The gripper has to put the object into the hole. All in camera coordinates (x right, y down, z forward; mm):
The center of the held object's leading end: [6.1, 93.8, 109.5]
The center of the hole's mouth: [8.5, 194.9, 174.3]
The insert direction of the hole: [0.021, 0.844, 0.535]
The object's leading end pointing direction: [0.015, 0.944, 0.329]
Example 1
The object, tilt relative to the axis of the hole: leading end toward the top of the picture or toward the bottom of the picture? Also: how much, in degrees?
13 deg down
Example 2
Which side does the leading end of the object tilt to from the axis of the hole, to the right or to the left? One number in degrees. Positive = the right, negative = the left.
0
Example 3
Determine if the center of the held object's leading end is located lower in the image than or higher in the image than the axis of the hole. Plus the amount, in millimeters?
0.6 mm lower
